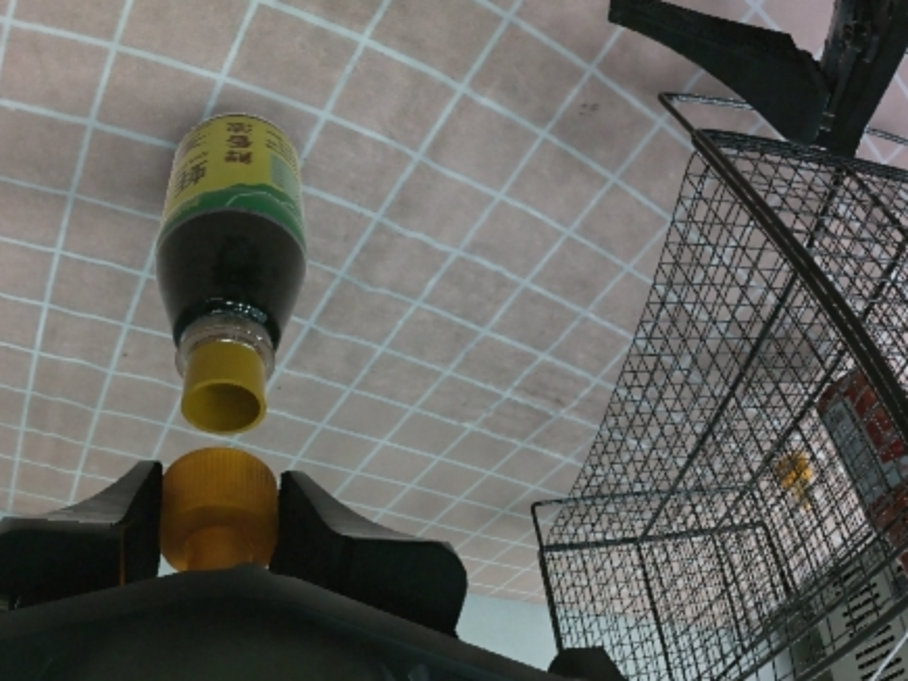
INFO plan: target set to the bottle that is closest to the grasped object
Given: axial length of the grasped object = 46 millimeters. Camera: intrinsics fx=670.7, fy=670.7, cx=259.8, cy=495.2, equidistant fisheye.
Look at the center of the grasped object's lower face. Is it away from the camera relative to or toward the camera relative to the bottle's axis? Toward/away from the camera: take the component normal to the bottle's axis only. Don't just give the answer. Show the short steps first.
Leading end at (219, 491), bottle at (223, 408)
Gap along the axis ≈ 30.4 mm
Pushed straight on, it lands at (223, 404)
Its miss has a component of 3.7 px toward the camera
Scale that way ≈ 2.24 px/mm
Offset = 3.7 / 2.24 = 1.7 mm
So: Toward

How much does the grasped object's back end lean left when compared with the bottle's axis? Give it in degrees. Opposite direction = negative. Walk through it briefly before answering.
Leading end at (219, 491)
20 mm back along its center line: (217, 547)
If it were straight, that would be at (216, 557)
The difference has a component of 1.1 px right
At about 4.05 px/mm, that's 1.1 / 4.05 = 0.3 mm
Its back end leans asin(0.3 / 20) = 1° that way, so its leading end points left
So: -1

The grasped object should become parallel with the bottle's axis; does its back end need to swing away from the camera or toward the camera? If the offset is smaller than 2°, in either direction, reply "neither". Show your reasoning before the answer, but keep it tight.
Leading end at (219, 491)
20 mm back along its center line: (217, 547)
If it were straight, that would be at (216, 557)
The difference has a component of 8.5 px toward the camera
At about 1.93 px/mm, that's 8.5 / 1.93 = 4.4 mm
Its back end leans asin(4.4 / 20) = 13° that way, so its leading end points away from the camera
So: Away
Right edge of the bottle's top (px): (266, 410)
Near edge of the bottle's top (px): (225, 378)
